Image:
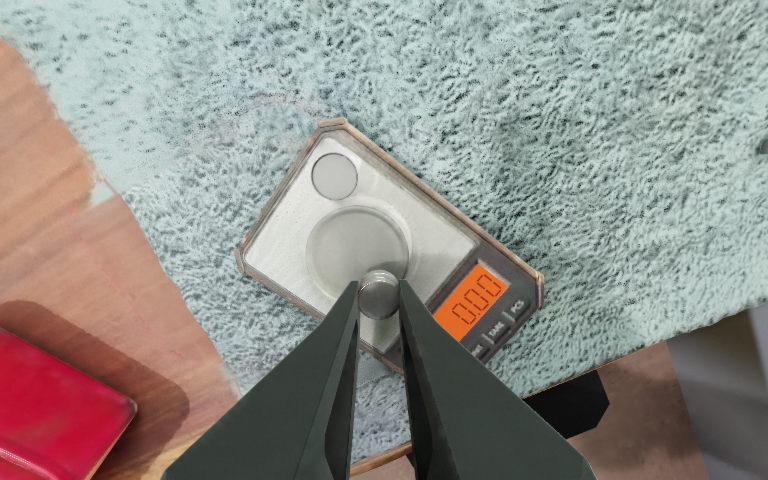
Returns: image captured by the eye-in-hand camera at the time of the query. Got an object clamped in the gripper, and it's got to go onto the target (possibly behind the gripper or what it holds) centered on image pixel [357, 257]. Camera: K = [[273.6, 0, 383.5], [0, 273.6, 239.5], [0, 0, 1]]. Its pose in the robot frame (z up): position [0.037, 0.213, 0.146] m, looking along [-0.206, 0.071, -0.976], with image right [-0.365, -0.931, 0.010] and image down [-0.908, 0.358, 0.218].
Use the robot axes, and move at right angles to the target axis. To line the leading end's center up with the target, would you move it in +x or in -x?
+x
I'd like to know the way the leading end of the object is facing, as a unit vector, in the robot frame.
[0.06, -0.02, -1.00]
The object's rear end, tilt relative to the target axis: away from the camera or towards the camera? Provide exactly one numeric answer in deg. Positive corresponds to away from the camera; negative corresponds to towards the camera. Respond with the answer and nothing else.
+3
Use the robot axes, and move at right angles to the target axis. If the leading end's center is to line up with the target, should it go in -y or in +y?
+y
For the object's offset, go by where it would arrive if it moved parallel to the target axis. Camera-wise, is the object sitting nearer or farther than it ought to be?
farther
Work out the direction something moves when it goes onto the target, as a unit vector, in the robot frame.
[0.00, 0.00, -1.00]
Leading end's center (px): x=379, y=288
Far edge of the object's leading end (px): x=376, y=306
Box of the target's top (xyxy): [305, 205, 408, 305]
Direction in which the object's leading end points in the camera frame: [-0.01, -0.28, 0.96]
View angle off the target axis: 17°
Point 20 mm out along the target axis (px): x=352, y=273
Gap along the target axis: 8.9 mm
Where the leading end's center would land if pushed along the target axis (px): x=379, y=280
